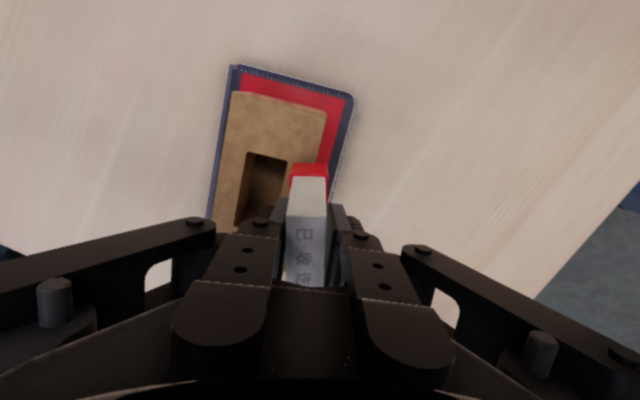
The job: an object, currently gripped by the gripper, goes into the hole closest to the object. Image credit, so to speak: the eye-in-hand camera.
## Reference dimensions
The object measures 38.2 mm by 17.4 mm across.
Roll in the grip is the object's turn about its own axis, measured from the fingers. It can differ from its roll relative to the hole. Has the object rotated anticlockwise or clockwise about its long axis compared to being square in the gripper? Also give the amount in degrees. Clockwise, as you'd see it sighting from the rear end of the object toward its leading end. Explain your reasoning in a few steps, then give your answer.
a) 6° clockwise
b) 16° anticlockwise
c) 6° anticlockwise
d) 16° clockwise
Across its leading end, its midline runs from (292, 198) to (325, 199)
Square in the fingers, that would run from (292, 196) to (325, 200)
So it's rolled about 6° anticlockwise
Answer: c
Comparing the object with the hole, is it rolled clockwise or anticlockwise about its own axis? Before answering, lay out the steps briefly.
Across its leading end, its midline runs from (292, 198) to (325, 199)
Matched to the hole, that would run from (292, 194) to (325, 202)
So it's rolled about 12° anticlockwise
Answer: Anticlockwise
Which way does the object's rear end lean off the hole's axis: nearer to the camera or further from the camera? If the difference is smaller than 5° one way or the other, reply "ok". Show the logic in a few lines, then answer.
Leading end at (309, 198)
50 mm back along its center line: (306, 241)
If it were straight, that would be at (307, 238)
The difference has a component of 3.1 px further from the camera
At about 2.42 px/mm, that's 3.1 / 2.42 = 1.3 mm
Its rear end leans asin(1.3 / 50) = 1° that way, so its leading end points nearer to the camera
Answer: ok
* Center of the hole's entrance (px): (259, 194)
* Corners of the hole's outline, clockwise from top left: (246, 151), (288, 161), (271, 234), (232, 226)
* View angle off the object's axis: 19°
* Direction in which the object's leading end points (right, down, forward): [-0.01, -0.33, 0.95]
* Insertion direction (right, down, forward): [-0.02, -0.30, 0.95]
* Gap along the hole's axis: 3.2 mm
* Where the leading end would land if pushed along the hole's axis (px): (309, 196)
